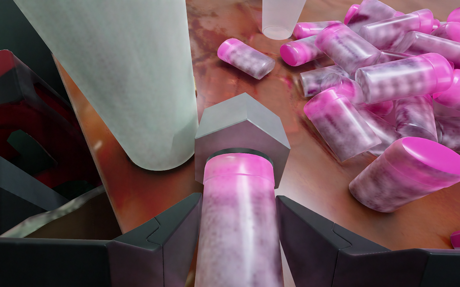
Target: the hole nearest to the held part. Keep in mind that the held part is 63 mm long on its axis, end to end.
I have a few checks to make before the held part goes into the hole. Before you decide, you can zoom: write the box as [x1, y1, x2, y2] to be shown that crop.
[160, 67, 380, 287]
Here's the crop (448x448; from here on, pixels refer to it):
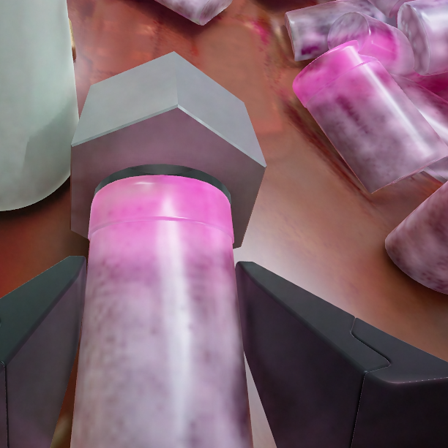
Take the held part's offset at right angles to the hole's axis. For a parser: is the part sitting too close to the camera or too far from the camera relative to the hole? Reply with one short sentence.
It is too close to the camera.
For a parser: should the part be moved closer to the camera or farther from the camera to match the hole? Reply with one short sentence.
It should be moved farther from the camera.
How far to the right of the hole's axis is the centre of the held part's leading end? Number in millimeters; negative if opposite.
0
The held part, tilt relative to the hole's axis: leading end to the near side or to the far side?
Near side
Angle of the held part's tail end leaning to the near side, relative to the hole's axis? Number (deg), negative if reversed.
-20
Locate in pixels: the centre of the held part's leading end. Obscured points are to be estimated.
[160, 191]
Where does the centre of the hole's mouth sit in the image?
[162, 200]
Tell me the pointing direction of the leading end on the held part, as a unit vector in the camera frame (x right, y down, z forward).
[0.02, -0.80, 0.59]
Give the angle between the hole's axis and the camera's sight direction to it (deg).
39°
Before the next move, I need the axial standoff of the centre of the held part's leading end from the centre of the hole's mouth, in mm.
5 mm
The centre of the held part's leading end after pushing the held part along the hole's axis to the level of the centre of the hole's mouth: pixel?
[160, 181]
